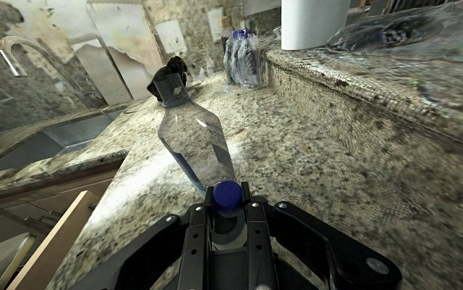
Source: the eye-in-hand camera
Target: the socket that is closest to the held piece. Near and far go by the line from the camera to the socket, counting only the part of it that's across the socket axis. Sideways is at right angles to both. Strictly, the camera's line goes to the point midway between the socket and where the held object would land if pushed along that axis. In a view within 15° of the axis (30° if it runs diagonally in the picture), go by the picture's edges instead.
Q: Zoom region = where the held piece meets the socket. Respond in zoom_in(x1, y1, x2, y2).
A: zoom_in(180, 170, 280, 270)
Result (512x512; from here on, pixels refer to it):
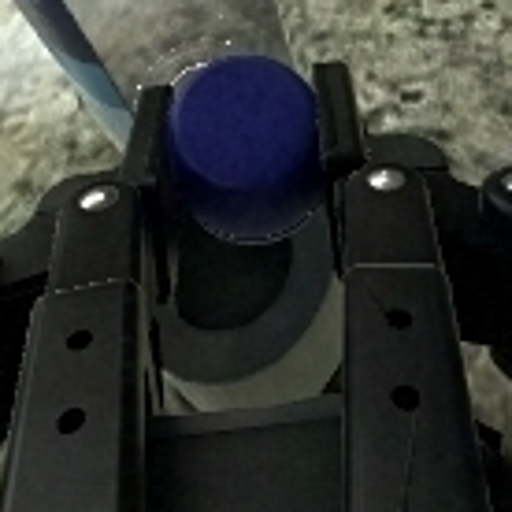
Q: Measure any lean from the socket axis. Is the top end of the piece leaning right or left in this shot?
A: Right.
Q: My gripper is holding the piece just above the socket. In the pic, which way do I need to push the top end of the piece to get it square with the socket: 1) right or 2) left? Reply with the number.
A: 2
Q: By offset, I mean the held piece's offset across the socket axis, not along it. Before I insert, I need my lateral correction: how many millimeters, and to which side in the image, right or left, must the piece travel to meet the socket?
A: 14 mm, left
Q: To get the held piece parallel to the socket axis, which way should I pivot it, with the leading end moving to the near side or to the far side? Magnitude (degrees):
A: 9° to the near side
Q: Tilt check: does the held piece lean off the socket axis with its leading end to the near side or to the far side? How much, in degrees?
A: 9° to the far side
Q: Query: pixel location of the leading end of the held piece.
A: (253,167)
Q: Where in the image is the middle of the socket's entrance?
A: (224,253)
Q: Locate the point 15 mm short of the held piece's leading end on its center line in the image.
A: (250,133)
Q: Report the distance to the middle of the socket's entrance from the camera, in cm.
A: 19.1 cm
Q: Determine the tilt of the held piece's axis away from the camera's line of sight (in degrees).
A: 23
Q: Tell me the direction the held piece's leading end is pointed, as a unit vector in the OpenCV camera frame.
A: [0.03, 0.71, 0.71]
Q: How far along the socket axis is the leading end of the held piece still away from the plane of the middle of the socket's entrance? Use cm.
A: 3.6 cm
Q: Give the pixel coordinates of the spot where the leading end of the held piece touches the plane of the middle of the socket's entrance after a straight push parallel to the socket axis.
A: (287,243)
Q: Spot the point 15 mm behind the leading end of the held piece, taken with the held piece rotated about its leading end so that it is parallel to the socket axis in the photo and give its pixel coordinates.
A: (236,128)
